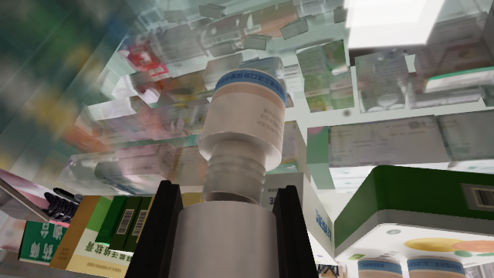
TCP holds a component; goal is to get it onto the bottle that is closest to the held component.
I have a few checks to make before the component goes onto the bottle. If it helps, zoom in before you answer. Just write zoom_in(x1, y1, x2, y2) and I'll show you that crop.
zoom_in(150, 128, 300, 278)
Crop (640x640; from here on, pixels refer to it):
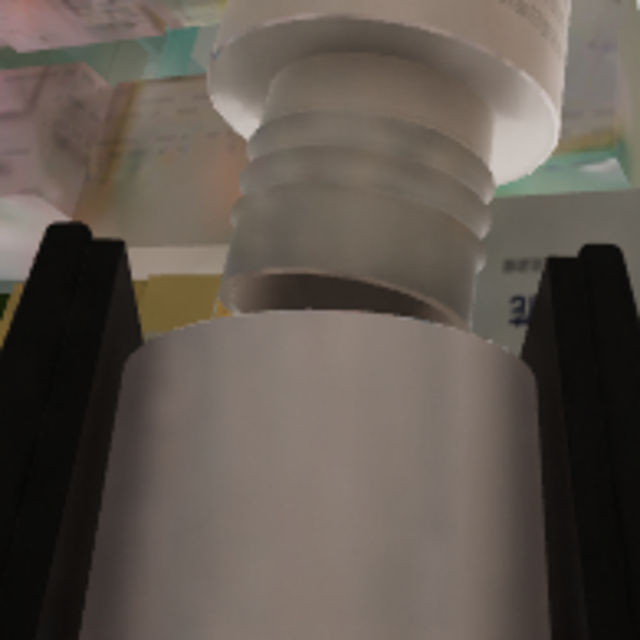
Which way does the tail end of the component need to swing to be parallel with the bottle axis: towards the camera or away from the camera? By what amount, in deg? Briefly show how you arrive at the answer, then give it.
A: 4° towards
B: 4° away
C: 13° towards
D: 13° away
If it were straight, the component would be seen about 76° from end-on
It's seen about 72° from end-on
Its tail end leans 76 - 72 = 4° towards the camera, so its leading end points away from the camera
Answer: B
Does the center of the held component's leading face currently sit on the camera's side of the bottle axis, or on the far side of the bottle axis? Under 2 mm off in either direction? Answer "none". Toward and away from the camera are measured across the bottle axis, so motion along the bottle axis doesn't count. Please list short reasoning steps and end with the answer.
Leading end at (331, 386), bottle at (343, 317)
Gap along the axis ≈ 7.0 mm
Pushed straight on, it lands at (344, 318)
Its miss has a component of 0.3 px away from the camera
Scale that way ≈ 3.08 px/mm
Offset = 0.3 / 3.08 = 0.1 mm
Answer: none
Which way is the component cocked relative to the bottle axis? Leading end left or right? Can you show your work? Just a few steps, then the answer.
Leading end at (331, 386)
20 mm back along its center line: (319, 613)
If it were straight, that would be at (289, 612)
The difference has a component of 29.4 px right
At about 11.28 px/mm, that's 29.4 / 11.28 = 2.6 mm
Its tail end leans asin(2.6 / 20) = 7° that way, so its leading end points left
Answer: left
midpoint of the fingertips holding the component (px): (335, 308)
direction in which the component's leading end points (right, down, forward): [0.01, -0.82, 0.58]
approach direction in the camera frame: [0.15, -0.83, 0.53]
